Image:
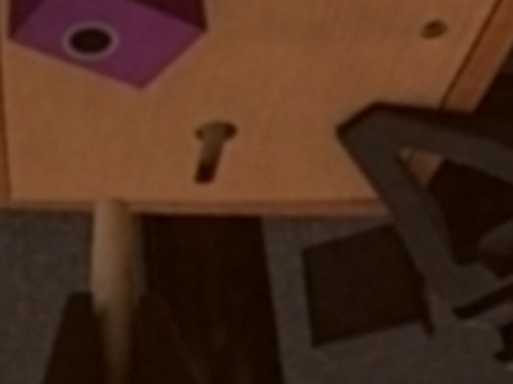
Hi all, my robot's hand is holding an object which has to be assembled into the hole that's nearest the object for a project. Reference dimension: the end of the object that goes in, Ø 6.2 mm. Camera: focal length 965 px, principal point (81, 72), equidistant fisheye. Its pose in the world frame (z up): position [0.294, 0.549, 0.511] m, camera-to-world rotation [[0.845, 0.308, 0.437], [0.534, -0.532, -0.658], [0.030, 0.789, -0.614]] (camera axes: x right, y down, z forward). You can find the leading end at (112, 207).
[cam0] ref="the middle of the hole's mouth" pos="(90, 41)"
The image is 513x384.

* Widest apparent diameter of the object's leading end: 35 px
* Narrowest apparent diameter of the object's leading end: 19 px
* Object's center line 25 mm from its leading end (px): (112, 361)
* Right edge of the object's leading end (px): (130, 206)
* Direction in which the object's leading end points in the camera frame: [0.02, -0.74, 0.67]
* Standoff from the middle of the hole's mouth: 26.8 mm
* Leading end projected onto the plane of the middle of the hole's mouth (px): (104, 63)
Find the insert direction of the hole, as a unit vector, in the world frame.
[0.00, 0.00, -1.00]
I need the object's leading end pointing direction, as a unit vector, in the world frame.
[0.08, -0.04, -1.00]
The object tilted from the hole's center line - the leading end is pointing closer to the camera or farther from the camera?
Farther
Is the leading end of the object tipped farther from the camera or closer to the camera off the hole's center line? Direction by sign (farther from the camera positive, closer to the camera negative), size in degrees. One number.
+4.4
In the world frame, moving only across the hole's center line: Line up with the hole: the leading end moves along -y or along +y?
+y
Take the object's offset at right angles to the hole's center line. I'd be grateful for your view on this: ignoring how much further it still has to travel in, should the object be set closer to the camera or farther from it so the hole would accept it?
closer
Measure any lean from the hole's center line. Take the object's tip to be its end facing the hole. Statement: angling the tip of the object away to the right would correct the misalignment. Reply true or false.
false
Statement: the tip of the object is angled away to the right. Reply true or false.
true
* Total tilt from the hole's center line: 5.1 deg
